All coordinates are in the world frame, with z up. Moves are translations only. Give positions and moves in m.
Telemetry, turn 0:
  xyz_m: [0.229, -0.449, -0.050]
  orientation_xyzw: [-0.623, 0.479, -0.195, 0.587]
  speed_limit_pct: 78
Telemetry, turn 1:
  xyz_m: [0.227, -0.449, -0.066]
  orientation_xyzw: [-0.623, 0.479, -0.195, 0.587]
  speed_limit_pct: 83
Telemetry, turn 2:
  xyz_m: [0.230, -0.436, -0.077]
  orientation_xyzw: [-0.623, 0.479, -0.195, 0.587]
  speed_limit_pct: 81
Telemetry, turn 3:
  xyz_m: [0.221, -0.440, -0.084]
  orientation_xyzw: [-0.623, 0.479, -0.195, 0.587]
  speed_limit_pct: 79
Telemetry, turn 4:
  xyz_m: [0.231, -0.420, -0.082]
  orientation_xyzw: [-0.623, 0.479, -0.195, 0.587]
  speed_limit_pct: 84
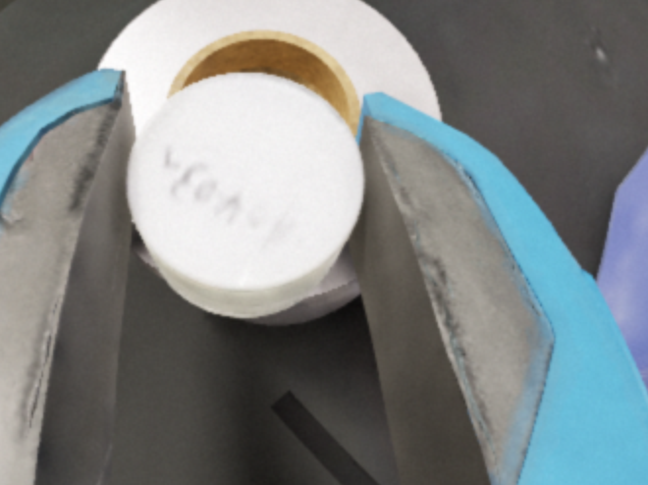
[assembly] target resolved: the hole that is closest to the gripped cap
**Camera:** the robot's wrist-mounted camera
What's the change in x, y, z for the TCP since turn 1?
[0.004, 0.029, -0.016]
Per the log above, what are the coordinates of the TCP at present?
[0.231, -0.420, -0.082]
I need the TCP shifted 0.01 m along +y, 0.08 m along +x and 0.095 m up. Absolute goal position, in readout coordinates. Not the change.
[0.311, -0.410, 0.013]
